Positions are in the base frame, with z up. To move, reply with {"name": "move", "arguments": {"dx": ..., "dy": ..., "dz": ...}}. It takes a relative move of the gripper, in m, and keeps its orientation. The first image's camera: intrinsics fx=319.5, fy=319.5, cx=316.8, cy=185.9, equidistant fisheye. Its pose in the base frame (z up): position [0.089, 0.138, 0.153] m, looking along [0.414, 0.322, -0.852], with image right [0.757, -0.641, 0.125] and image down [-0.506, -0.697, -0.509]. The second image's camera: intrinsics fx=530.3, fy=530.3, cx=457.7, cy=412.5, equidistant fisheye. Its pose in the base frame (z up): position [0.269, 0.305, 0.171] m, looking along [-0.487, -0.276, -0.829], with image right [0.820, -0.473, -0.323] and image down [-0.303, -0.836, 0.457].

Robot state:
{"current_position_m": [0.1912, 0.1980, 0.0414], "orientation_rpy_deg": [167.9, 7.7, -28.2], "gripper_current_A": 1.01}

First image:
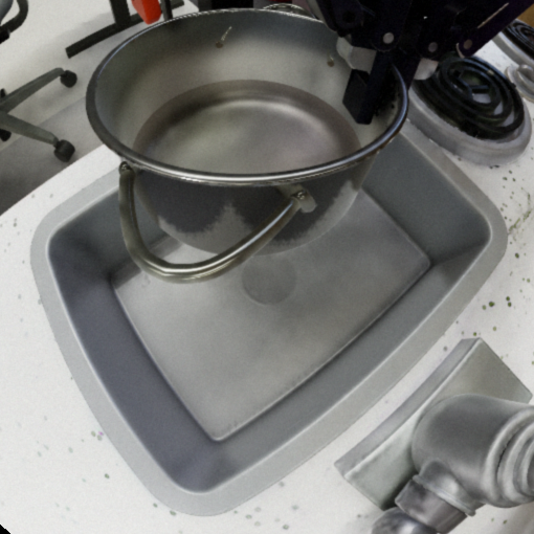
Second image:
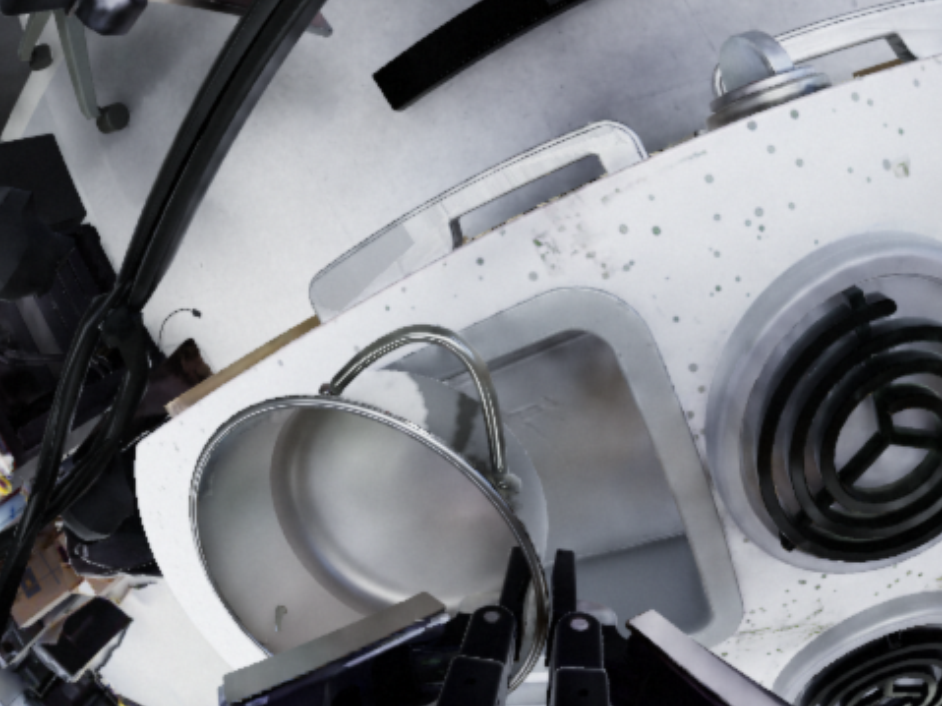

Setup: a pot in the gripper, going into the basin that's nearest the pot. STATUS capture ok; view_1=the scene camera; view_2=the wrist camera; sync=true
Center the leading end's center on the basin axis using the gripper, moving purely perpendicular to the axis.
{"name": "move", "arguments": {"dx": -0.0136, "dy": -0.0399, "dz": 0.0000}}
